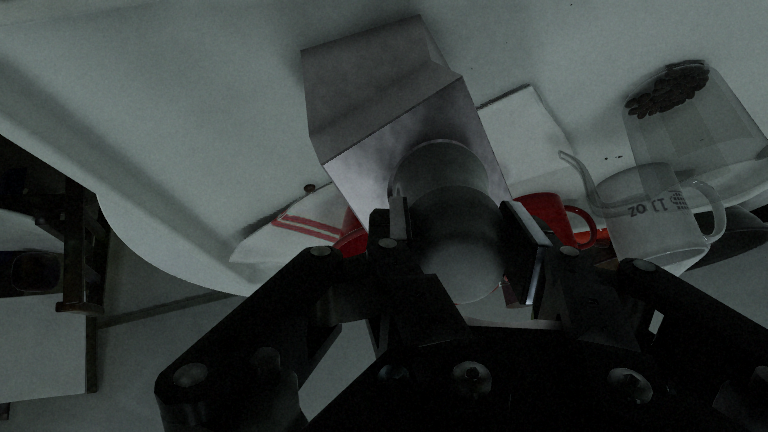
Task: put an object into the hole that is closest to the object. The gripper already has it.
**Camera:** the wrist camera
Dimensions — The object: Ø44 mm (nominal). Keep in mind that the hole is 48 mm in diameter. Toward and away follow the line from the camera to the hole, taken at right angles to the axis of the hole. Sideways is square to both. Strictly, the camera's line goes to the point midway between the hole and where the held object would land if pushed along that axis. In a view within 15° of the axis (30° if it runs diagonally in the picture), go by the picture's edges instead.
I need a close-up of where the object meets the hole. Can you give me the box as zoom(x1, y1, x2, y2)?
zoom(280, 30, 590, 340)
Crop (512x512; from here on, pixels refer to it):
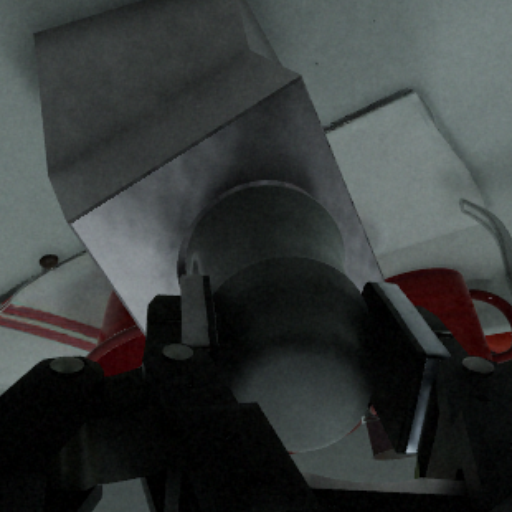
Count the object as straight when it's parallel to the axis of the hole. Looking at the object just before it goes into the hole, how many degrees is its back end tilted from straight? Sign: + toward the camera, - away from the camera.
+12°
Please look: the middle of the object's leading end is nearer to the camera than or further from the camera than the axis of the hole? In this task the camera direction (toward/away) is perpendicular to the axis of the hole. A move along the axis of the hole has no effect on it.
Nearer
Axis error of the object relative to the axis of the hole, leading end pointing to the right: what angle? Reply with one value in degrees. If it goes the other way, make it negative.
11
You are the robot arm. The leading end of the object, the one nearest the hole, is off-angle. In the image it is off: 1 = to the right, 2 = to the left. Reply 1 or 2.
1
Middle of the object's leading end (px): (263,259)
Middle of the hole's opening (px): (255,258)
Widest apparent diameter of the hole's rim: 165 px
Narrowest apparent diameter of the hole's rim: 136 px
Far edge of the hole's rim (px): (298,306)
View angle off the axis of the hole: 34 degrees
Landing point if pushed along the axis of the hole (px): (252,246)
